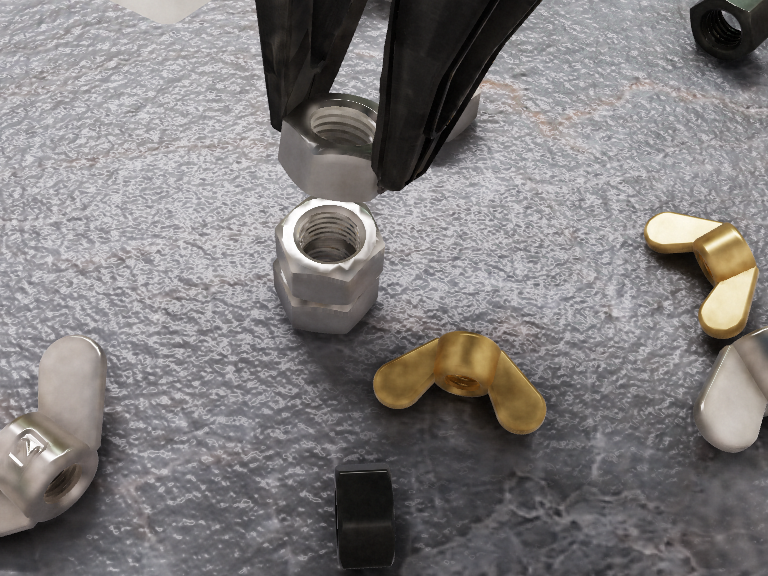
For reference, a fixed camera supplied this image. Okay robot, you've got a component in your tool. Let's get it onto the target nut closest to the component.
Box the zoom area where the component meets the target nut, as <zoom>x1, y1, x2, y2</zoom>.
<zoom>240, 20, 510, 290</zoom>
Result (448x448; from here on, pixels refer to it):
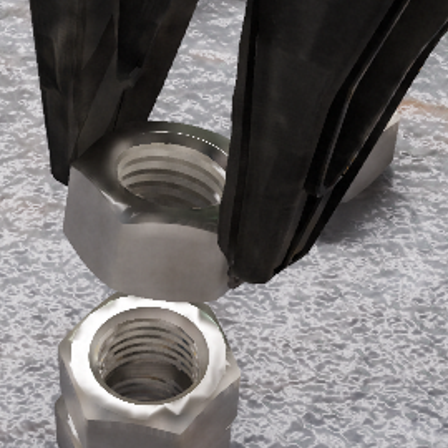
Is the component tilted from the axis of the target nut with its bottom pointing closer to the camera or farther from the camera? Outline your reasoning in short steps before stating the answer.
If it were straight, the component would be seen about 39° from end-on
It's seen about 54° from end-on
Its top leans 54 - 39 = 15° farther from the camera, so its bottom points closer to the camera
Answer: Closer
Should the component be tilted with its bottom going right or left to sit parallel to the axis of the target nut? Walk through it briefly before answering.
Bottom at (160, 249)
10 mm back along its center line: (172, 188)
If it were straight, that would be at (161, 200)
The difference has a component of 10.4 px right
At about 7.71 px/mm, that's 10.4 / 7.71 = 1.3 mm
Its top leans asin(1.3 / 10) = 7° that way, so its bottom points left
Answer: Right
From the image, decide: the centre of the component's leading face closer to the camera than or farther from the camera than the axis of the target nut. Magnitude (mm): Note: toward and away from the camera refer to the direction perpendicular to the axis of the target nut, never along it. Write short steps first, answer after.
Bottom at (160, 249), target nut at (149, 355)
Gap along the axis ≈ 20.7 mm
Pushed straight on, it lands at (159, 340)
Its miss has a component of 15.8 px farther from the camera
Scale that way ≈ 5.67 px/mm
Offset = 15.8 / 5.67 = 2.8 mm
Answer: 2.8 mm farther
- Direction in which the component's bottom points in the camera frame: [-0.18, 0.73, 0.66]
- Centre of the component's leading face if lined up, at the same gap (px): (150, 265)
